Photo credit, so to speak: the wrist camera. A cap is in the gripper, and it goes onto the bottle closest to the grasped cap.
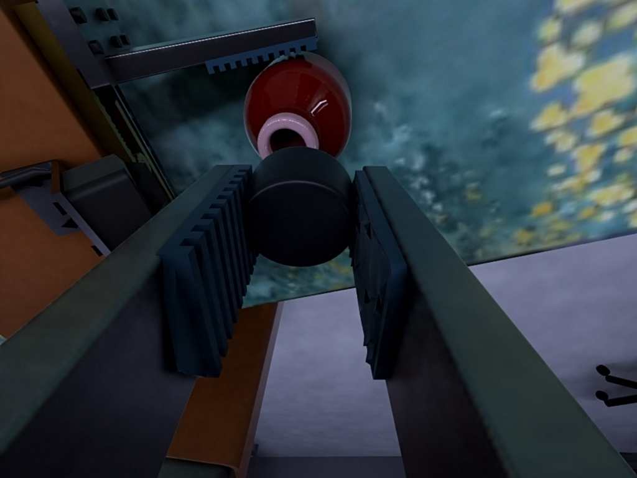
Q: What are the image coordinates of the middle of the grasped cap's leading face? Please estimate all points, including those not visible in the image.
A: [301, 194]
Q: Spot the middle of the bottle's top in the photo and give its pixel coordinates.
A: [286, 149]
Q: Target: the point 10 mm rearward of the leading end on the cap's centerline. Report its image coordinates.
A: [299, 218]
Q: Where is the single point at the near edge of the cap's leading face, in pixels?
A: [318, 148]
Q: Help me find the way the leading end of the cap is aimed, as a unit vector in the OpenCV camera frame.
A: [0.01, -0.67, 0.75]
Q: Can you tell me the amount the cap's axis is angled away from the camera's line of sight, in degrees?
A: 33
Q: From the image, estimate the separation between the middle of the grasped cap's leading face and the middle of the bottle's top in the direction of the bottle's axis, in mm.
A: 35.7
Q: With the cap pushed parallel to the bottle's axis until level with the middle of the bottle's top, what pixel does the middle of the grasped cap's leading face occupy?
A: [315, 139]
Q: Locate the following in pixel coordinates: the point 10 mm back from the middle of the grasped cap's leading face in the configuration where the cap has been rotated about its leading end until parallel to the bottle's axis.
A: [295, 218]
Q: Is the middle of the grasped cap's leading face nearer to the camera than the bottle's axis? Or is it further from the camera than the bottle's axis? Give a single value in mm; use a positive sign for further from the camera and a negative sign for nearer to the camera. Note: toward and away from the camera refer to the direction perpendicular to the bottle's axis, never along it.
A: -7.4
